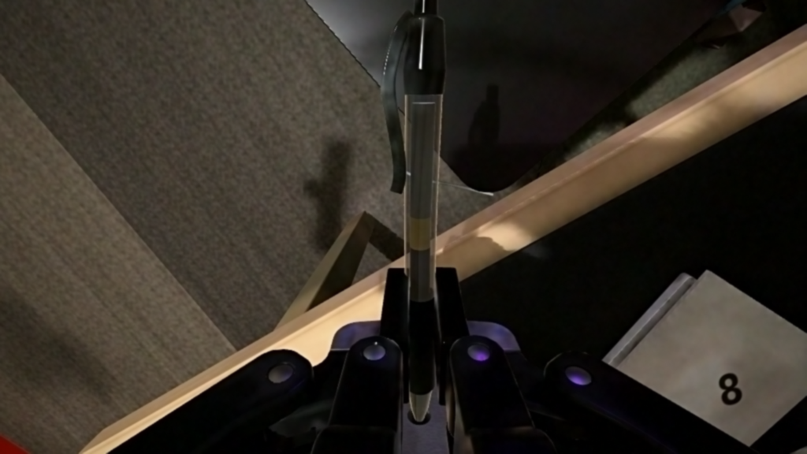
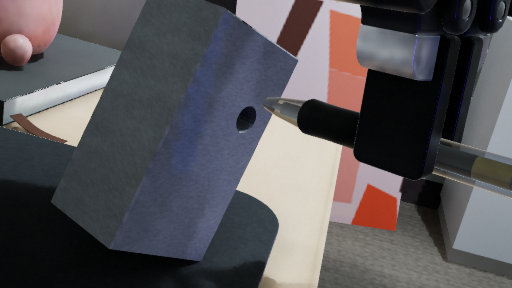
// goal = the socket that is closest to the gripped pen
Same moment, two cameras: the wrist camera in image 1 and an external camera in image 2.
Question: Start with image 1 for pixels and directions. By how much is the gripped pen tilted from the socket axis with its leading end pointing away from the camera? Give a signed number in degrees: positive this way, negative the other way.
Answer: 6
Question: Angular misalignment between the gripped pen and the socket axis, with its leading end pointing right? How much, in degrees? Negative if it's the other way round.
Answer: 0
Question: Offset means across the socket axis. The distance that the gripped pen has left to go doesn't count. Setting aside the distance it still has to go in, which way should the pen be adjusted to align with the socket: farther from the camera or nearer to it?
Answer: Farther
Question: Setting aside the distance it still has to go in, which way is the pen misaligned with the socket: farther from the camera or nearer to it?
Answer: Nearer
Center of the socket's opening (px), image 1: (419, 415)
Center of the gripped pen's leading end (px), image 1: (419, 417)
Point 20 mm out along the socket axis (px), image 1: (419, 374)
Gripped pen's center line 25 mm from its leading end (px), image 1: (420, 366)
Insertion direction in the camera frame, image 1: [0.00, 0.96, 0.27]
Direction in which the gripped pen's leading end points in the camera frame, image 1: [0.01, 0.93, 0.37]
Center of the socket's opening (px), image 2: (246, 119)
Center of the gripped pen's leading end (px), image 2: (266, 103)
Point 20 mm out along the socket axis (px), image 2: (290, 141)
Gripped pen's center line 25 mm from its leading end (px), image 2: (328, 121)
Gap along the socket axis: 7.0 mm
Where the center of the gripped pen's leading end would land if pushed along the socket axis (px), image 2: (251, 96)
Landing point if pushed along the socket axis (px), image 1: (419, 432)
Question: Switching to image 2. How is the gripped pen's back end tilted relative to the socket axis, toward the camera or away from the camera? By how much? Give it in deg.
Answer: 2° toward
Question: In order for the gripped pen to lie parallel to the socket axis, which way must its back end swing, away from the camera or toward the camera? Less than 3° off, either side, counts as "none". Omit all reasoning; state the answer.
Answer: none
